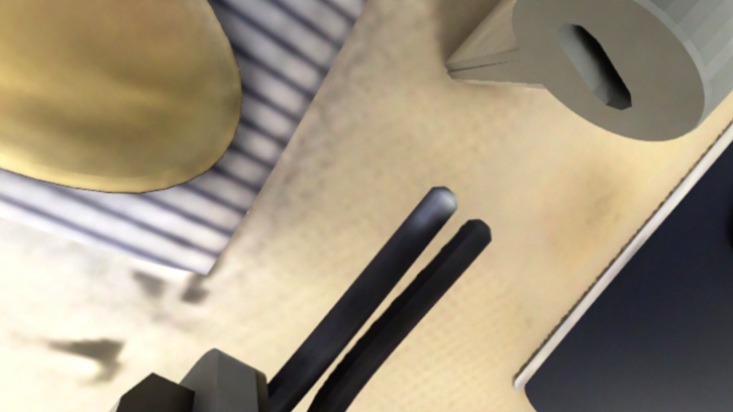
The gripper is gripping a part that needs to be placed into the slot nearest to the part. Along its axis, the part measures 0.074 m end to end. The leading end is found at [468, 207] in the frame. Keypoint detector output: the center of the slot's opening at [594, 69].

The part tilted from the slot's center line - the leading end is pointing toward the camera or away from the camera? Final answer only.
away
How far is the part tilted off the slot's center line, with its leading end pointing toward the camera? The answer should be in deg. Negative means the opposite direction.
-4
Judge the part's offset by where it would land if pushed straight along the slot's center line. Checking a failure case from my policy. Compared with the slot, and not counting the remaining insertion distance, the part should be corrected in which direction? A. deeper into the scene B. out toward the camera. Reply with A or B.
B
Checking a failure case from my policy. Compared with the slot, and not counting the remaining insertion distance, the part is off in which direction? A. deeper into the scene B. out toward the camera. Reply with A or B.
A
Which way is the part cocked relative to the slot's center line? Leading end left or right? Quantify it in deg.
left, 1°
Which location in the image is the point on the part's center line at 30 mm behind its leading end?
[319, 376]
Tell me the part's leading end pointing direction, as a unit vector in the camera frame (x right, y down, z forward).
[0.66, -0.75, 0.02]
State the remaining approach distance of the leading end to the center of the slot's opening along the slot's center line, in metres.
0.0231 m
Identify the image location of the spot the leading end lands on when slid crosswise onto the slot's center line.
[469, 205]
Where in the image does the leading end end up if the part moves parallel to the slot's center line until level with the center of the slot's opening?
[589, 76]
